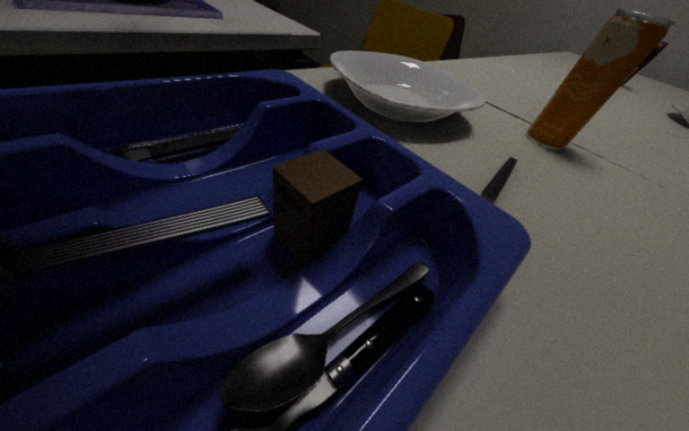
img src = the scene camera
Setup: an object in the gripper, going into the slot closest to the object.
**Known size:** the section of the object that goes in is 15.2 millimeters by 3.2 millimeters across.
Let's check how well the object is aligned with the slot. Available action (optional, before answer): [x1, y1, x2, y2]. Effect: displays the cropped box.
[160, 100, 350, 290]
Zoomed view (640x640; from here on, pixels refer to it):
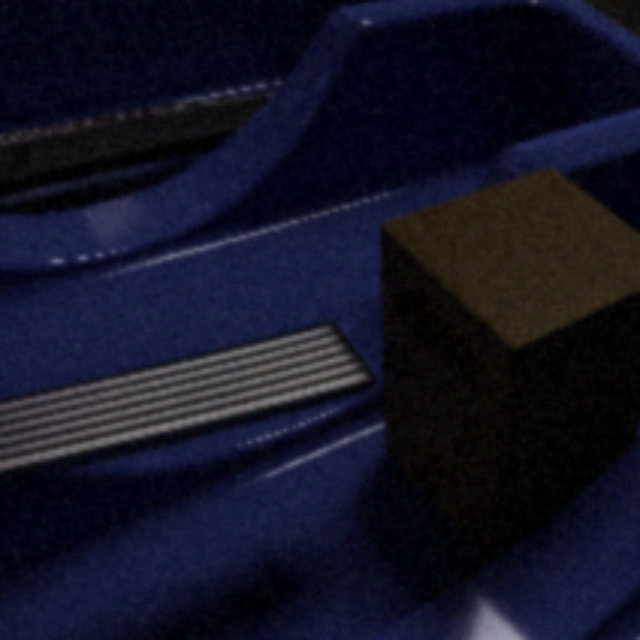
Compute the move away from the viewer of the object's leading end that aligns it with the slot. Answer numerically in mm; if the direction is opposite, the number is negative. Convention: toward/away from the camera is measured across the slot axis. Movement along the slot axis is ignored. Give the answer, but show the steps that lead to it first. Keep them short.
Leading end at (357, 352), slot at (437, 336)
Gap along the axis ≈ 9.9 mm
Pushed straight in, it lands at (409, 330)
Its miss has a component of 22.1 px away from the viewer
Scale that way ≈ 2.64 px/mm
Offset = 22.1 / 2.64 = 8.4 mm
So: -8.4
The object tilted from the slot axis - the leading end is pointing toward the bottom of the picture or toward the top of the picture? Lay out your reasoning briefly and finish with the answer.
Leading end at (357, 352)
30 mm back along its center line: (157, 402)
If it were straight, that would be at (168, 431)
The difference has a component of 31.5 px toward the top of the picture
At about 7.24 px/mm, that's 31.5 / 7.24 = 4.4 mm
Its tail end leans asin(4.4 / 30) = 8° that way, so its leading end points toward the bottom of the picture
So: Down
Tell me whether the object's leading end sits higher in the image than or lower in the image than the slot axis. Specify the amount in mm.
2.7 mm higher
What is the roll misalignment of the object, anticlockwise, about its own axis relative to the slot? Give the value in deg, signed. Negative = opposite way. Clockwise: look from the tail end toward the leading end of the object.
-1
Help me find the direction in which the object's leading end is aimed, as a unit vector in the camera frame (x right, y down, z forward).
[0.74, -0.26, 0.61]
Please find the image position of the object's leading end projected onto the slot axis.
(383, 360)
